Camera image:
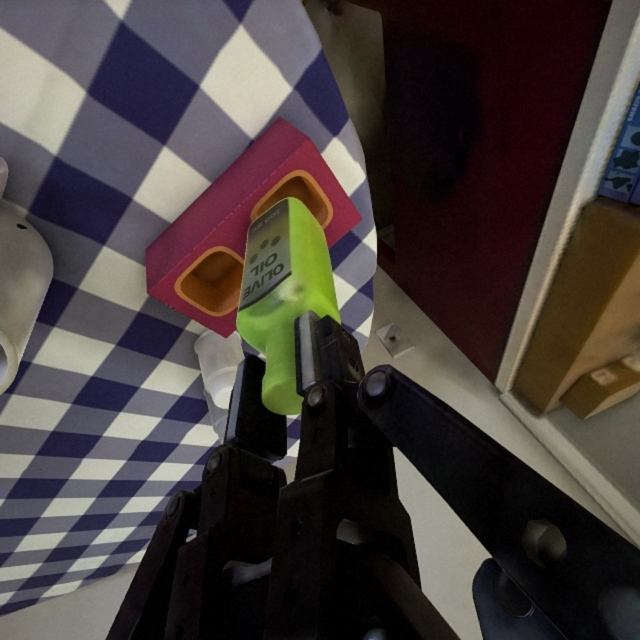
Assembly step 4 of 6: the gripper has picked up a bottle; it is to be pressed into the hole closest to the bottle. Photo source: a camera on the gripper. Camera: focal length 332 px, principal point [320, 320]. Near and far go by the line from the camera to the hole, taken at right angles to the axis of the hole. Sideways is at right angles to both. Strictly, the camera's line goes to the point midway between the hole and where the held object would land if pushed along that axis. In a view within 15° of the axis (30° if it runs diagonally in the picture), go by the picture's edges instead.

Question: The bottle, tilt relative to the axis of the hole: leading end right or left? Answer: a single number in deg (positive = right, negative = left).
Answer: 13

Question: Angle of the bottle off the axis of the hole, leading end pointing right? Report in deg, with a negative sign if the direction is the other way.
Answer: 13

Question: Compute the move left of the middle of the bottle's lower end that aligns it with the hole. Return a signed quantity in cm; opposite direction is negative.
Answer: -1.00

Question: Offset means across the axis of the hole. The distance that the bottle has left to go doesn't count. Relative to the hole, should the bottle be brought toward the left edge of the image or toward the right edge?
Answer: It should be brought toward the right edge.

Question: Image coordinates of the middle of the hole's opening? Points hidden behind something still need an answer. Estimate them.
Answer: [293, 215]

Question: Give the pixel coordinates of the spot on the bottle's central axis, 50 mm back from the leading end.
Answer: [291, 282]

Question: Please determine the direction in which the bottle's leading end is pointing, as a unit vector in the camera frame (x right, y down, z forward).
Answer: [-0.12, -0.68, 0.72]

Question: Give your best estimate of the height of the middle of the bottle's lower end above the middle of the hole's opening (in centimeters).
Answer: 1.13 cm

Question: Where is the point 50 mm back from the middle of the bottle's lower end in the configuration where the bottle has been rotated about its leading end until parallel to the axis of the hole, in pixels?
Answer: [317, 277]
